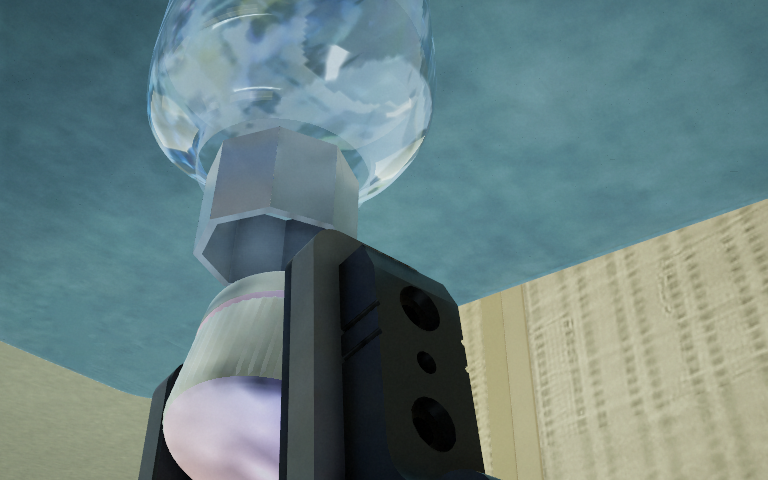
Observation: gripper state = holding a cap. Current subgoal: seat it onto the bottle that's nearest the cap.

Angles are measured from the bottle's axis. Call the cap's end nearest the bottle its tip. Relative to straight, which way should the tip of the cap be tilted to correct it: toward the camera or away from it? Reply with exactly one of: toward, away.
toward
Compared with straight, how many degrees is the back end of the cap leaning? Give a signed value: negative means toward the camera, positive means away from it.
-15°
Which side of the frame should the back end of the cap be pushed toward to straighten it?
Right
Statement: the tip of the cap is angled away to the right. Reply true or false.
true
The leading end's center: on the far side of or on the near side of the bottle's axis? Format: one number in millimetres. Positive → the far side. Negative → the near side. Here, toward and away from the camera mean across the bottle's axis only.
0.6
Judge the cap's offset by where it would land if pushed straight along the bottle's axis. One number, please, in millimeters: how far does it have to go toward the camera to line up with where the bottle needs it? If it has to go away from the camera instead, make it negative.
+0.6 mm
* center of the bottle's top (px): (274, 257)
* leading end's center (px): (304, 349)
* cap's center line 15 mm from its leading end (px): (280, 426)
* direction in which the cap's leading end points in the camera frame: [0.14, -0.61, 0.78]
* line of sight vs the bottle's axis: 56 degrees
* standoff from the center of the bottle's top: 16.4 mm
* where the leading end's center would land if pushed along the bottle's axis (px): (311, 262)
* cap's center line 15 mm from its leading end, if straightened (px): (297, 442)
